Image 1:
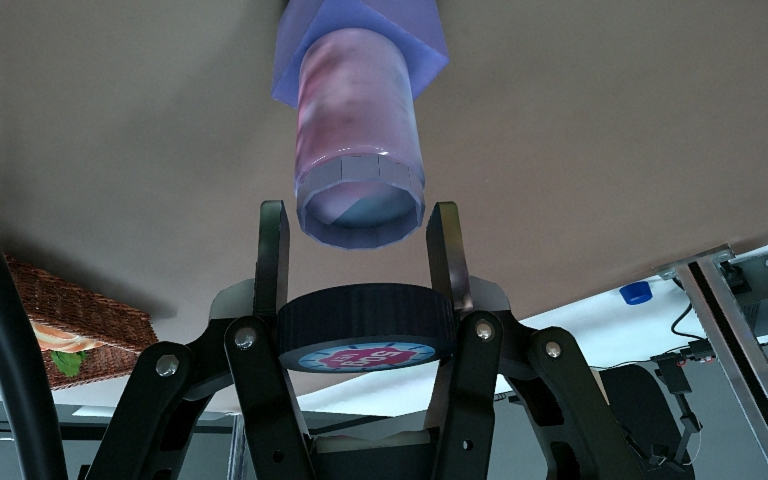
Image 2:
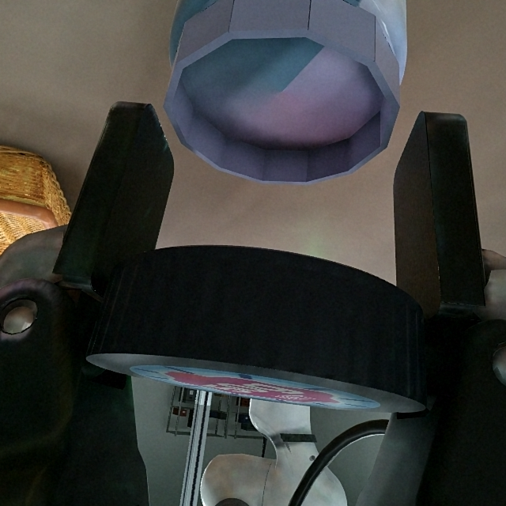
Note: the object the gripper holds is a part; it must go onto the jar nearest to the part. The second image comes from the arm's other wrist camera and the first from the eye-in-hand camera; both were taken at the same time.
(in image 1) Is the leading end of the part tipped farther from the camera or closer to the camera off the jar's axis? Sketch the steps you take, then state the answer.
Leading end at [365, 312]
10 mm back along its center line: [367, 345]
If it were straight, that would be at [367, 345]
The difference has a component of 0.8 px farther from the camera
At about 1.01 px/mm, that's 0.8 / 1.01 = 0.8 mm
Its rear end leans asin(0.8 / 10) = 5° that way, so its leading end points closer to the camera
So: closer
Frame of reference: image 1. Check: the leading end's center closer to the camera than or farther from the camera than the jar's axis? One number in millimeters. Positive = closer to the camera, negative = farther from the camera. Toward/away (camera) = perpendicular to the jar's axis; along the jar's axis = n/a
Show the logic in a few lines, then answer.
Image 1: leading end at [365, 312], jar at [361, 219]
Image 2: leading end at [262, 308], jar at [278, 127]
Let g be the gap along the axis, d the offset away from image 1's camera, and s the offset to the right in image 1
s ≈ -0.3 mm
In image 1 it looks 28.4 mm out along the axis: 0.83 g + 0.56 d = 28.4
In image 2 it looks 30.4 mm out along the axis: 0.79 g - 0.61 d + 0.09 s = 30.4
Solving: g = 36.2 mm, d = -3.0 mm
So: 3.0
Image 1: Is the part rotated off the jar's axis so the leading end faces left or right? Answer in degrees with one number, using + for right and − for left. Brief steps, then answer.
Leading end at [365, 312]
10 mm back along its center line: [367, 345]
If it were straight, that would be at [367, 345]
The difference has a component of 0.4 px right
At about 3.43 px/mm, that's 0.4 / 3.43 = 0.1 mm
Its rear end leans asin(0.1 / 10) = 1° that way, so its leading end points left
So: -1
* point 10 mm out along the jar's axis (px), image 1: [362, 243]
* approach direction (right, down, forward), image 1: [-0.07, -0.85, 0.52]
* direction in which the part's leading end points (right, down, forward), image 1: [-0.08, -0.89, 0.45]
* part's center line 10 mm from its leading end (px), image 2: [254, 366]
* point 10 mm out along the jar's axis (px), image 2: [273, 170]
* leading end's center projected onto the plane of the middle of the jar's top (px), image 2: [281, 136]
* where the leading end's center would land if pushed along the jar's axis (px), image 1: [360, 214]
